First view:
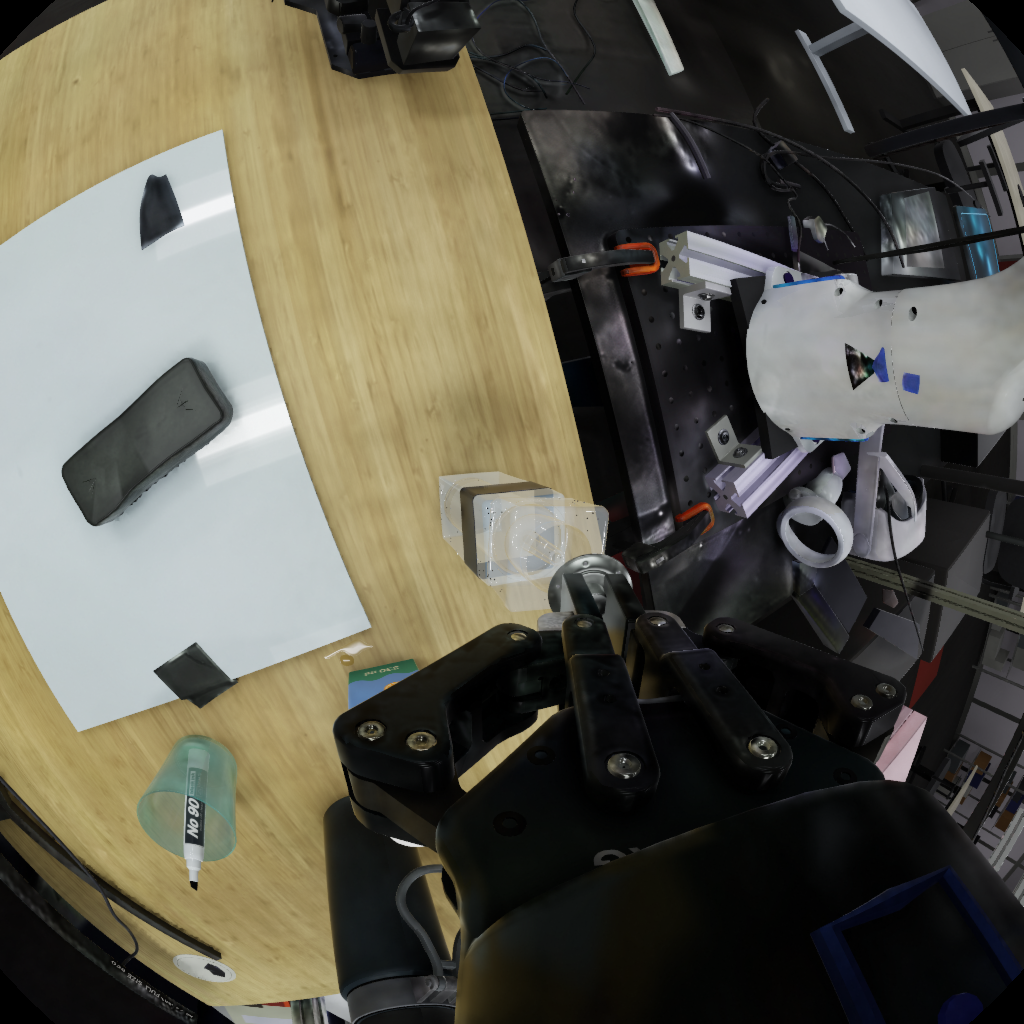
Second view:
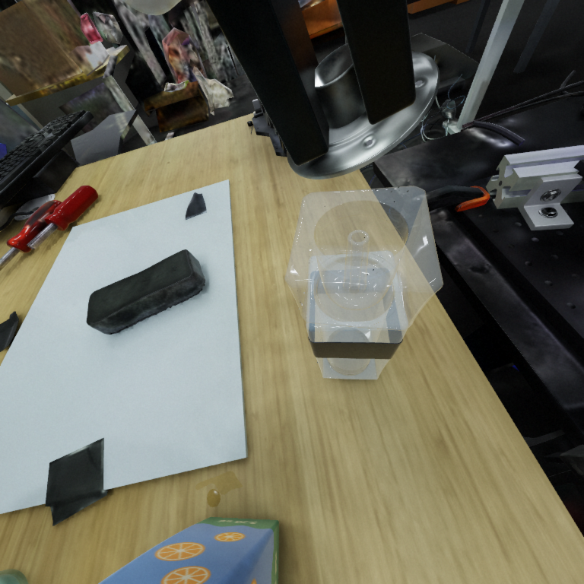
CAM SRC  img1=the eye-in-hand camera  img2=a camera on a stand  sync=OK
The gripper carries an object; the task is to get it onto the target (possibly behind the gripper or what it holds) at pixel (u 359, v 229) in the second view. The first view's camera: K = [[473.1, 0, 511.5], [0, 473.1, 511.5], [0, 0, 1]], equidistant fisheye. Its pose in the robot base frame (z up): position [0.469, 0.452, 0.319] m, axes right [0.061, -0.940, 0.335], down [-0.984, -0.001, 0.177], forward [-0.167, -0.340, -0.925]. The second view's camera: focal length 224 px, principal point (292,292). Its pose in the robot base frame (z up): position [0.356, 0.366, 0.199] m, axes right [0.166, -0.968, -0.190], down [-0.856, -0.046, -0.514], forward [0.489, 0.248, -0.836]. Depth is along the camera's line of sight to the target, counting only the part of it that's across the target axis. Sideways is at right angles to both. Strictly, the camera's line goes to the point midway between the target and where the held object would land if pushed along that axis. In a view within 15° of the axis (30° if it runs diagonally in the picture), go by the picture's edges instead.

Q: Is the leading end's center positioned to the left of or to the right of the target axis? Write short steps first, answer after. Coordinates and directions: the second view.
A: Leading end at (351,118), target at (359,229)
Gap along the axis ≈ 34.5 mm
Pushed straight on, it lands at (348,235)
Its miss has a component of 10.7 px left
Scale that way ≈ 3.01 px/mm
Offset = 10.7 / 3.01 = 3.6 mm
Answer: Left
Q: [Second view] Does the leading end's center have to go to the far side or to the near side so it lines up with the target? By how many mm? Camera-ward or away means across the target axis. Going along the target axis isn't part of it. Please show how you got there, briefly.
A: The second view: leading end at (351,118), target at (359,229)
The first view: leading end at (590,592), target at (560,560)
Let g be the gap along the axis, d the offset away from the second view's camera, and s the offset to the right in the second view
s ≈ -3.6 mm
In the second view it looks 22.9 mm out along the axis: 0.72 g + 0.69 d + 0.02 s = 22.9
In the first view it looks 15.9 mm out along the axis: 0.5 g - 0.44 d + 0.75 s = 15.9
Solving: g = 34.7 mm, d = -2.9 mm
Answer: 2.9 mm to the far side
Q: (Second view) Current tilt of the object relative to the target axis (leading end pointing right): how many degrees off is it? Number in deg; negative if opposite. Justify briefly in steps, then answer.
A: Leading end at (351,118)
10 mm back along its center line: (334,65)
If it were straight, that would be at (353,53)
The difference has a component of 18.6 px left
At about 5.87 px/mm, that's 18.6 / 5.87 = 3.2 mm
Its back end leans asin(3.2 / 10) = 19° that way, so its leading end points right
Answer: 19
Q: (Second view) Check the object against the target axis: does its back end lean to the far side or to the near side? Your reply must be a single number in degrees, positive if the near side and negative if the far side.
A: 10
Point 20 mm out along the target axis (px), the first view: (581,573)
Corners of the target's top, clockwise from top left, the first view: (513,507), (610,507), (600,605), (506,613)
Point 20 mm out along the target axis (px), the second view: (363,174)
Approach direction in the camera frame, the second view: [0.19, 0.51, 0.84]
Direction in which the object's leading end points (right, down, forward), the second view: [0.51, 0.36, 0.78]
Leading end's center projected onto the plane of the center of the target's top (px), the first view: (552,566)
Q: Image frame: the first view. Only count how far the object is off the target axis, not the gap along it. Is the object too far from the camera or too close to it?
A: Too close to the camera, by 1.6 mm.
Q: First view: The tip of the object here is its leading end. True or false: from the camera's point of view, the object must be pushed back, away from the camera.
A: True
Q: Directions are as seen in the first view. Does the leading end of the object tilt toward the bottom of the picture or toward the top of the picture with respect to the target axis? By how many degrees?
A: 18° up
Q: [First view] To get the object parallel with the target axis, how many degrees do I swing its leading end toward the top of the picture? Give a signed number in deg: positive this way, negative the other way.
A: -18
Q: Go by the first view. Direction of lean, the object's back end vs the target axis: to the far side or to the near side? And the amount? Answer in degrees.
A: 11° to the near side
